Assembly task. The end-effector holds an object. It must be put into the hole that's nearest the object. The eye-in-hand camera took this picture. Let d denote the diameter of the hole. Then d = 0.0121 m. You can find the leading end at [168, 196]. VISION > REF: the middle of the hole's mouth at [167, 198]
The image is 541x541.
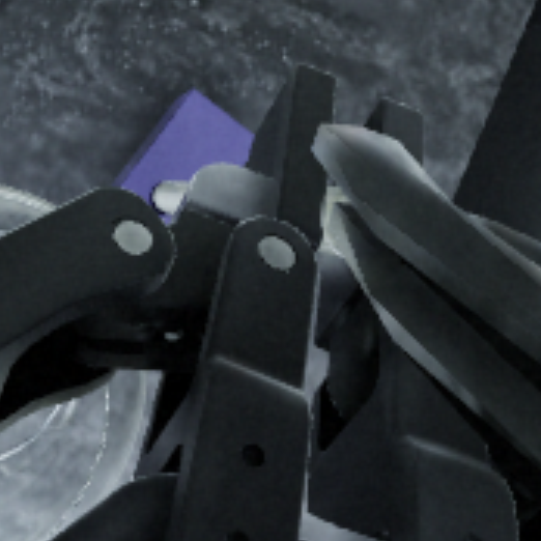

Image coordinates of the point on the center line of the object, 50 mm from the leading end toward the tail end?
[190, 199]
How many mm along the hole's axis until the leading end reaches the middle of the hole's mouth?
Can't tell exactly from nearly end-on: roughly 0 to 19 mm. A look from the side would help.
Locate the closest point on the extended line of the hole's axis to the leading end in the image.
[169, 198]
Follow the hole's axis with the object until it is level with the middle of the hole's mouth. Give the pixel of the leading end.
[166, 196]
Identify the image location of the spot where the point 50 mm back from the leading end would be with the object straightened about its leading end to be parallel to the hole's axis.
[193, 196]
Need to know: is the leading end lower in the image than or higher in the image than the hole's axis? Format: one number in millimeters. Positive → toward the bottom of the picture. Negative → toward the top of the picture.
-0.7
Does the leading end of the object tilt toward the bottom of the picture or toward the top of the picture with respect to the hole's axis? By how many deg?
Up, 1.1°
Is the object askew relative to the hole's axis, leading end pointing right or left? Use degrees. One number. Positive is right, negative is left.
+1.0
